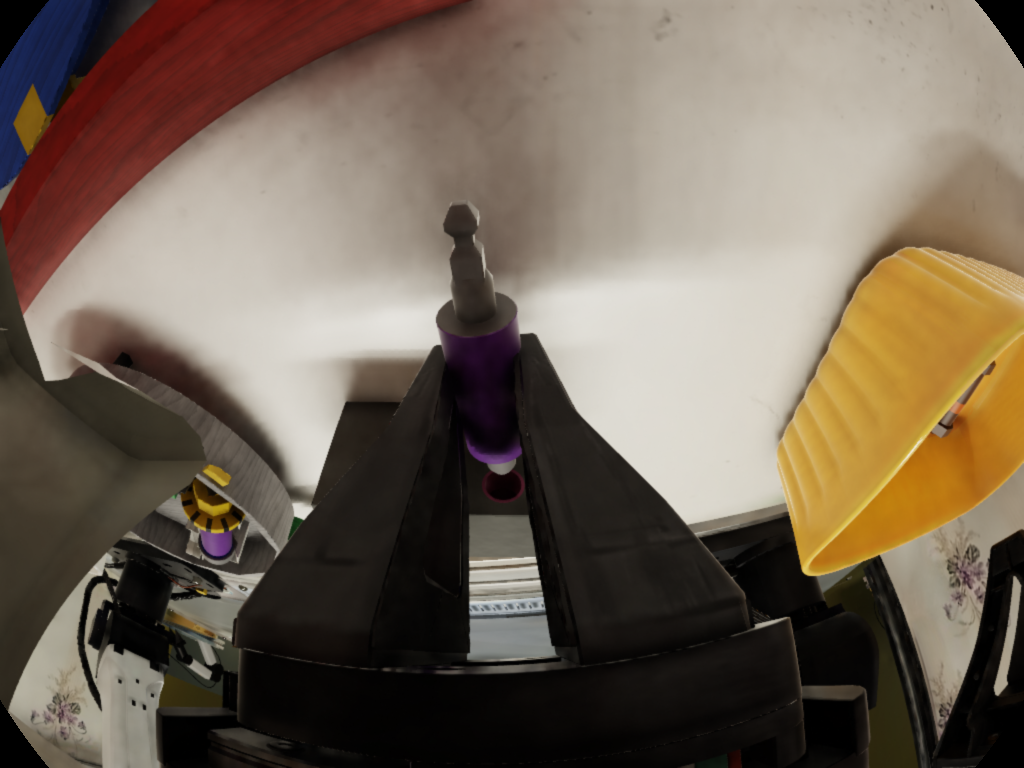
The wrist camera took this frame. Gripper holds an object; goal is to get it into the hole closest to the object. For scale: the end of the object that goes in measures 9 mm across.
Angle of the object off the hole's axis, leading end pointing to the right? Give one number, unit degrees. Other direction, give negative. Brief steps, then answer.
Leading end at x=502, y=466
50 mm back along its center line: x=480, y=340
If it were straight, that would be at x=505, y=337
The difference has a component of 24.6 px to the left
At about 4.36 px/mm, that's 24.6 / 4.36 = 5.6 mm
Its rear end leans asin(5.6 / 50) = 6° that way, so its leading end points to the right
Final answer: 6
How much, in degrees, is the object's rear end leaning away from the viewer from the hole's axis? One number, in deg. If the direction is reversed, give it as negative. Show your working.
Leading end at x=502, y=466
50 mm back along its center line: x=480, y=340
If it were straight, that would be at x=505, y=337
The difference has a component of 2.8 px toward the viewer
At about 2.59 px/mm, that's 2.8 / 2.59 = 1.1 mm
Its rear end leans asin(1.1 / 50) = 1° that way, so its leading end points away from the viewer
Final answer: -1
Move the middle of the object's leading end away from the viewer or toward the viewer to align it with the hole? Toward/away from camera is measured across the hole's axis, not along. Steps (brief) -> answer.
Leading end at x=502, y=466, hole at x=503, y=484
Gap along the axis ≈ 6.0 mm
Pushed straight in, it lands at x=502, y=477
Its miss has a component of 7.0 px away from the viewer
Scale that way ≈ 2.54 px/mm
Offset = 7.0 / 2.54 = 2.8 mm
Final answer: toward
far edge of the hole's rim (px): x=503, y=469
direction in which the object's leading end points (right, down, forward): [0.08, 0.72, 0.69]
